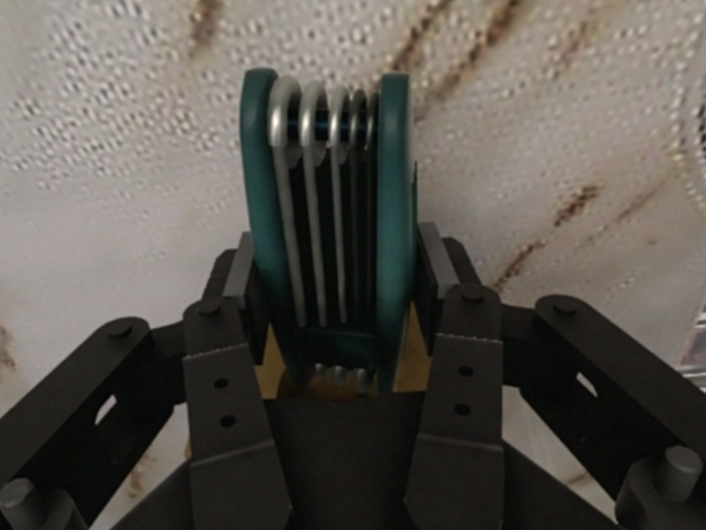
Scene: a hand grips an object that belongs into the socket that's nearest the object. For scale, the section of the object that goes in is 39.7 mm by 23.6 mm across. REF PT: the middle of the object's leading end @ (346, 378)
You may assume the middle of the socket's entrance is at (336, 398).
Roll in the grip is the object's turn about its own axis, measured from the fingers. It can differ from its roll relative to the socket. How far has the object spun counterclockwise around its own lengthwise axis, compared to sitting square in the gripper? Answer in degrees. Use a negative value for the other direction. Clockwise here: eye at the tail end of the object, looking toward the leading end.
-12
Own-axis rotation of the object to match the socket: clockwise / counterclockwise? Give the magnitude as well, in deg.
Counterclockwise, 8°
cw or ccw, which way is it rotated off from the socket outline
cw
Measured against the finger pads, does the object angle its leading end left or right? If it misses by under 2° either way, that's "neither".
neither
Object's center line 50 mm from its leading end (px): (339, 281)
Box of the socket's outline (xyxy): [271, 366, 398, 434]
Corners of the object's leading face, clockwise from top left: (303, 360), (395, 371), (392, 397), (296, 385)
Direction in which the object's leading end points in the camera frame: [0.04, 0.69, 0.73]
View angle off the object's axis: 34°
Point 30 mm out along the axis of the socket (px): (330, 349)
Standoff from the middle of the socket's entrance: 11.9 mm
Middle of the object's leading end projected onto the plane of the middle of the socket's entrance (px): (347, 396)
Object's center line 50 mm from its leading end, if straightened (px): (337, 280)
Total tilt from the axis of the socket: 1°
